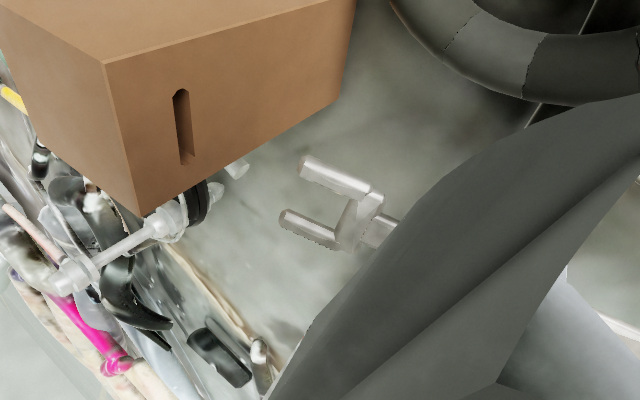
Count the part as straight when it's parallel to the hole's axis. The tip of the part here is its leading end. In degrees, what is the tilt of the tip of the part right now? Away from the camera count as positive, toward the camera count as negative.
-19°
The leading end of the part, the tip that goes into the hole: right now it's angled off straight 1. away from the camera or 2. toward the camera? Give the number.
2
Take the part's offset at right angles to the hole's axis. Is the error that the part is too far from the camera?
Yes
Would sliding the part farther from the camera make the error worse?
Yes
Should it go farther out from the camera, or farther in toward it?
Farther in toward the camera, 2.8 mm.
